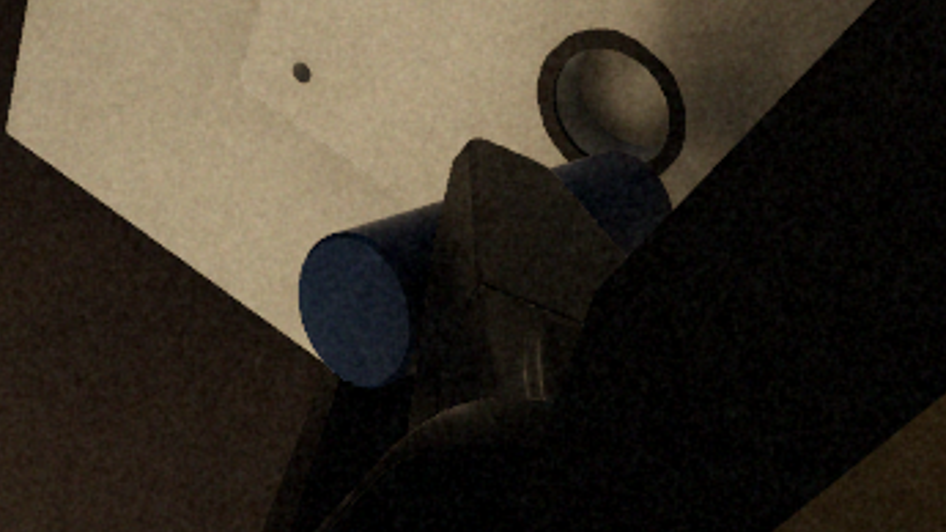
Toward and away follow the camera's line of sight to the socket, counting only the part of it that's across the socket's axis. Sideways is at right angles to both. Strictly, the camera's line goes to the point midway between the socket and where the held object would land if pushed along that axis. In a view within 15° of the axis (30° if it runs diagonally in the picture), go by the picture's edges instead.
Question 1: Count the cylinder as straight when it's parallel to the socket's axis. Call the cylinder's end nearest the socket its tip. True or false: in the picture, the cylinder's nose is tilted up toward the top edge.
False

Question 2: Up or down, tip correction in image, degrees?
Up 14°

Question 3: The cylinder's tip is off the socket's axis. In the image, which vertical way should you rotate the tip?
Up

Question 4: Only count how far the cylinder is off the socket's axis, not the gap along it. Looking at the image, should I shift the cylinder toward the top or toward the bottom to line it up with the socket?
Shift it toward the top of the image.

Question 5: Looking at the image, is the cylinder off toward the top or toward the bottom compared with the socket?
It's off toward the bottom of the image.

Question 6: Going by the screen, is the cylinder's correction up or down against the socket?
The correction is up on the screen.
